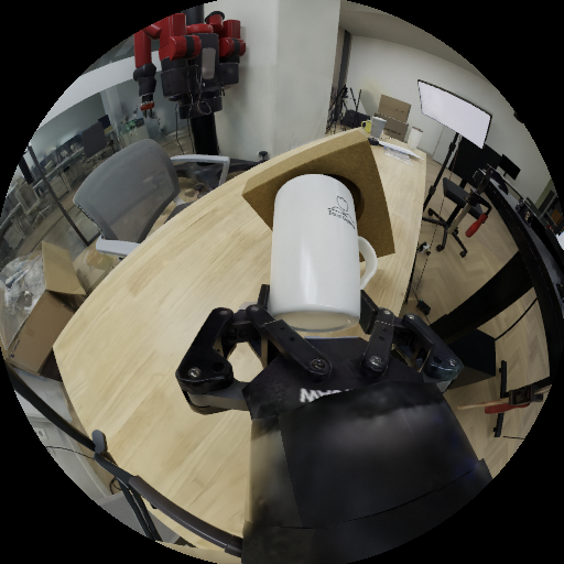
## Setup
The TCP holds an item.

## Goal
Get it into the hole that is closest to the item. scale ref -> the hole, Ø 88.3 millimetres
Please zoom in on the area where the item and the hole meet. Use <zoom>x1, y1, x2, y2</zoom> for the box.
<zoom>170, 90, 400, 320</zoom>
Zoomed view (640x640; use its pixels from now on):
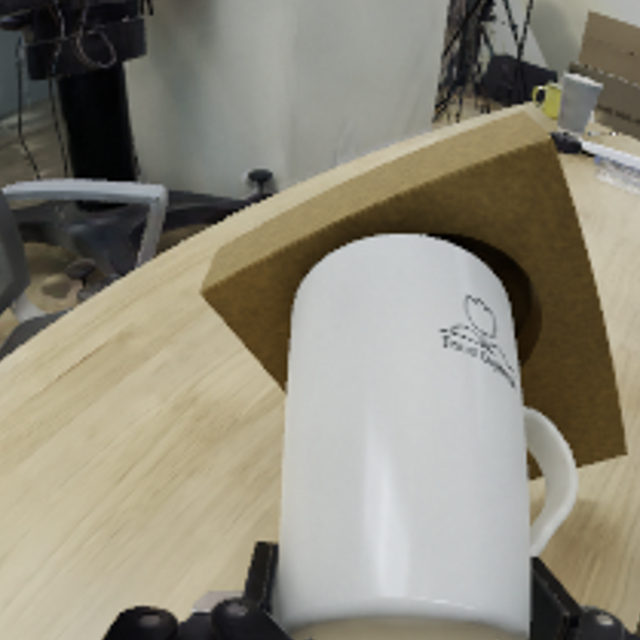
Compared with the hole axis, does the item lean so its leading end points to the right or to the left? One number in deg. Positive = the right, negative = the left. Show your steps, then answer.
Leading end at (402, 322)
50 mm back along its center line: (404, 422)
If it were straight, that would be at (409, 411)
The difference has a component of 6.2 px to the left
At about 3.01 px/mm, that's 6.2 / 3.01 = 2.1 mm
Its back end leans asin(2.1 / 50) = 2° that way, so its leading end points to the right
So: 2
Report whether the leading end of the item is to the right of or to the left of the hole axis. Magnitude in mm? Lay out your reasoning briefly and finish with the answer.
Leading end at (402, 322), hole at (436, 328)
Gap along the axis ≈ 7.3 mm
Pushed straight in, it lands at (401, 312)
Its miss has a component of 33.2 px to the left
Scale that way ≈ 2.46 px/mm
Offset = 33.2 / 2.46 = 13.5 mm
So: 13.5 mm left
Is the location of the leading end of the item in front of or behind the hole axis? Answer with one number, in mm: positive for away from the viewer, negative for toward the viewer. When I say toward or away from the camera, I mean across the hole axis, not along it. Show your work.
Leading end at (402, 322), hole at (436, 328)
Gap along the axis ≈ 7.3 mm
Pushed straight in, it lands at (401, 312)
Its miss has a component of 19.6 px toward the viewer
Scale that way ≈ 1.99 px/mm
Offset = 19.6 / 1.99 = 9.8 mm
So: -9.8
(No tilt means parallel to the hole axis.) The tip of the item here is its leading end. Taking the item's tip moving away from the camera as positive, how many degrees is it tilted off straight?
-6°
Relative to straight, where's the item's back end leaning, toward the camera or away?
It's leaning away from the camera.
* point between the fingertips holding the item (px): (395, 567)
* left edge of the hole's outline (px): (330, 341)
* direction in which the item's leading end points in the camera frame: [0.08, -0.89, 0.45]
